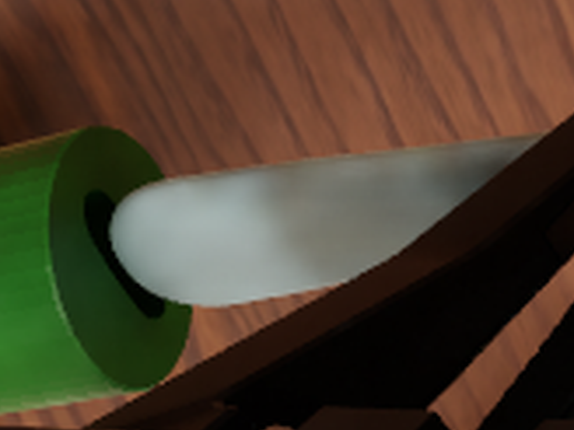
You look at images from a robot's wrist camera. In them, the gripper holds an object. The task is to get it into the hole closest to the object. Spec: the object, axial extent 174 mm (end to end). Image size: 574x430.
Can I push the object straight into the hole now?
No. Tilt the object's rear end 10° farther from the camera, pivoting on its leading end. Then guide it straight in.

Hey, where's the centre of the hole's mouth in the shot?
[126, 255]

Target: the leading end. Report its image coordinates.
[126, 255]

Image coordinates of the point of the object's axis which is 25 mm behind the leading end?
[265, 232]

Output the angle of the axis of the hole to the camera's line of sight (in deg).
59

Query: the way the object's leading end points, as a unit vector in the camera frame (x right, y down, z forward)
[-0.81, 0.18, 0.56]

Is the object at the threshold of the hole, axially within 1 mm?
yes

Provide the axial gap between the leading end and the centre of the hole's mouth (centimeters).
0.02

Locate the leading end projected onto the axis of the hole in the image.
[127, 255]

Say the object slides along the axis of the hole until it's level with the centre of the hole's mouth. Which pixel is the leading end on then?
[125, 255]

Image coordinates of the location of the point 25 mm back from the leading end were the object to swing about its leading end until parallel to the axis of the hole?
[281, 223]

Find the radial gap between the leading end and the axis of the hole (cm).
0.03
